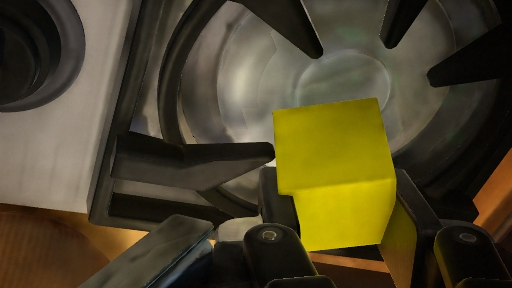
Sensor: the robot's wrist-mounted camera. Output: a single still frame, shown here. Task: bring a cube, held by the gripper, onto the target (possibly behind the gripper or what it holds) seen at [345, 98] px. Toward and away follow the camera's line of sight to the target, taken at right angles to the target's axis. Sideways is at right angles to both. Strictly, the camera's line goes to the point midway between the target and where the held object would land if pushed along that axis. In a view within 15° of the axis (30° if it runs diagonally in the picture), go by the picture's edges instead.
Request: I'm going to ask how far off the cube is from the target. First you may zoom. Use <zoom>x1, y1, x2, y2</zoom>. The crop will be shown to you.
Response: <zoom>210, 0, 450, 240</zoom>
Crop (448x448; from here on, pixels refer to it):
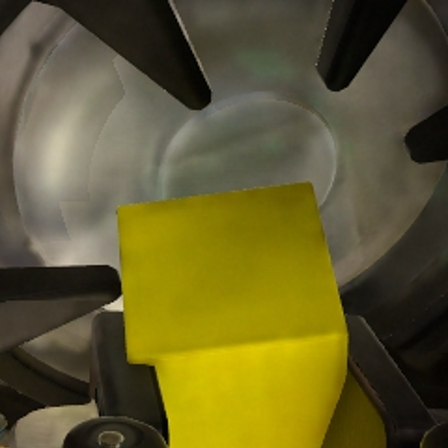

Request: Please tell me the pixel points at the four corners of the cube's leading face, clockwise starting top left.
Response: [115, 204], [312, 178], [312, 303], [138, 324]

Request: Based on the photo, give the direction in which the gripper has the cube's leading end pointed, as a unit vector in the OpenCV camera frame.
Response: [-0.03, -0.75, 0.66]

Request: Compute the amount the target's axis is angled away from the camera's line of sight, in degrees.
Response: 38°

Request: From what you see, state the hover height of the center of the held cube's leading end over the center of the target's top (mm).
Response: 16.0 mm

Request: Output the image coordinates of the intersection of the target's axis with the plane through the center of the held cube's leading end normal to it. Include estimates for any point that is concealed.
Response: [279, 240]

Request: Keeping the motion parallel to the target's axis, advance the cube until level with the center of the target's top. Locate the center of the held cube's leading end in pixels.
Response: [196, 198]

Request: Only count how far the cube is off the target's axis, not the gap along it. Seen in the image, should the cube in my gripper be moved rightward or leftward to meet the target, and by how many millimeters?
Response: Rightward, 9.6 mm

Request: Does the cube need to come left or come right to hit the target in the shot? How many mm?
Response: Right, 9.6 mm

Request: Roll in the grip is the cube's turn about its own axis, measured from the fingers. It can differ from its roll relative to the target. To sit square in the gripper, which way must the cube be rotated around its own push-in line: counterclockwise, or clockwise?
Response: It must be rotated clockwise, by 12 degrees.

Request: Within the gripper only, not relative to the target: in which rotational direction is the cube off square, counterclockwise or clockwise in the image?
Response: Counterclockwise

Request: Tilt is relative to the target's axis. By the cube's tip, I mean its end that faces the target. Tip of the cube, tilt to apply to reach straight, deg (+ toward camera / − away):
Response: -6°

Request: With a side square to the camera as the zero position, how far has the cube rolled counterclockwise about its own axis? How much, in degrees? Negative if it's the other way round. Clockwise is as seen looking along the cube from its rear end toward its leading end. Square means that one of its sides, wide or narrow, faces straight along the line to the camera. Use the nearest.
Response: -2
